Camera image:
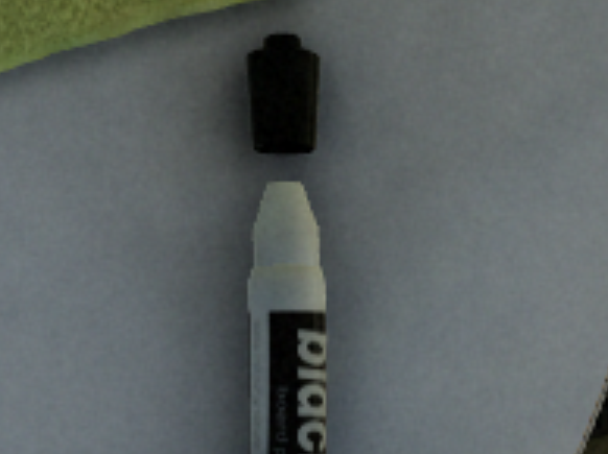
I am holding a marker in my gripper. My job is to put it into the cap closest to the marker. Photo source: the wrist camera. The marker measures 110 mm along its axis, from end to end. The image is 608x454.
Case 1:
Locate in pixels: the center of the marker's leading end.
[284, 185]
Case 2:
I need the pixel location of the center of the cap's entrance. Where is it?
[283, 148]
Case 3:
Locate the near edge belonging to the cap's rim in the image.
[283, 143]
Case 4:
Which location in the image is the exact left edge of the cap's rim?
[252, 148]
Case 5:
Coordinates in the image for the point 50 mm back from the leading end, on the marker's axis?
[287, 409]
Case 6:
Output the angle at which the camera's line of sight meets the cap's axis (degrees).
80 degrees
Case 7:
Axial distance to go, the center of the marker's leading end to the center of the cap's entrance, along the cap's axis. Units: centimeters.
1.0 cm
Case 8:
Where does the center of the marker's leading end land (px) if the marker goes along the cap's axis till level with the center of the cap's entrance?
[284, 142]
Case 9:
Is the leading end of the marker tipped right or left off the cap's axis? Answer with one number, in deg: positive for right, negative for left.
-2
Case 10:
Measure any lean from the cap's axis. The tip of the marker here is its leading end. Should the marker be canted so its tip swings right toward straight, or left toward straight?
Right
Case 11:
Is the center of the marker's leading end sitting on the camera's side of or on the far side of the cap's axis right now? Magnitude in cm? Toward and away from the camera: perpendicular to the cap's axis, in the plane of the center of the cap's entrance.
Can't tell exactly from this view: probably between 2.3 cm to the camera's side and 0.5 cm to the camera's side. I'd look again from closer, or from another side.
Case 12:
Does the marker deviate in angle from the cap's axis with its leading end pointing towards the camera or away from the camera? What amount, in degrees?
Away, 5 degrees
